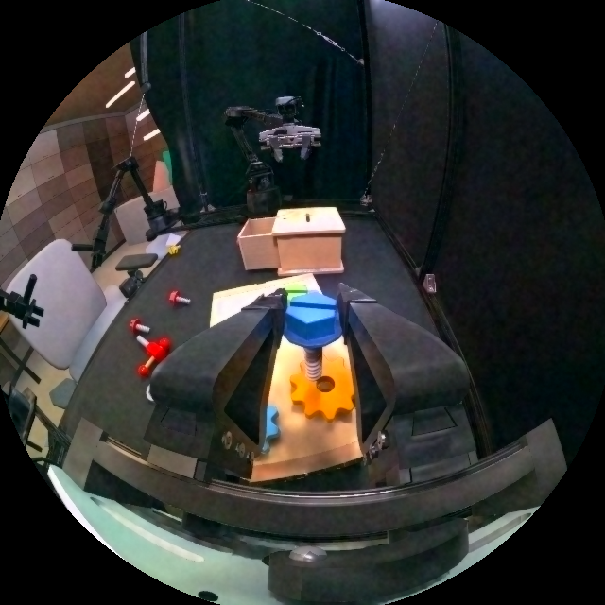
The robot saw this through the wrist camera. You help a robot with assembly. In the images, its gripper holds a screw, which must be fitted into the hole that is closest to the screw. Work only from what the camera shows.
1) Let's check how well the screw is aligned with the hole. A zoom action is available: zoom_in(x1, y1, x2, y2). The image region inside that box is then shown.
zoom_in(260, 330, 360, 430)
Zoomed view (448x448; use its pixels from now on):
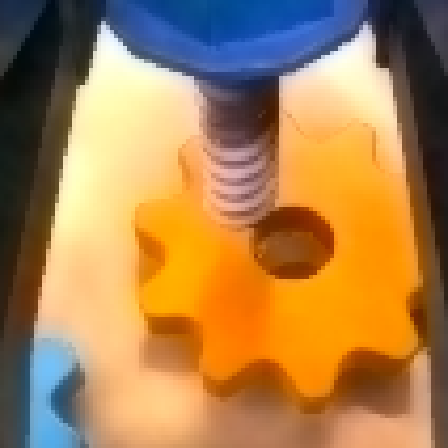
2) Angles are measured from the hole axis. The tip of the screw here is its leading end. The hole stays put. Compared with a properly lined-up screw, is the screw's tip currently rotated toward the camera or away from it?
The tip is rotated 8.1° toward the camera.
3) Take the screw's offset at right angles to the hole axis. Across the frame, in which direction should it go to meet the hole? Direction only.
right
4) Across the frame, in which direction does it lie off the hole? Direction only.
left
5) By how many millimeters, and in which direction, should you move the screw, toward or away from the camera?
2 mm toward the camera
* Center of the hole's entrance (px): (292, 242)
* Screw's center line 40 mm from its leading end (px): (235, 14)
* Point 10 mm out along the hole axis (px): (294, 215)
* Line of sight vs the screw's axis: 36.0°
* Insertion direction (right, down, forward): [0.06, 0.73, 0.68]
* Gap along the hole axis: 11 mm
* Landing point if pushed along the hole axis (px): (241, 233)
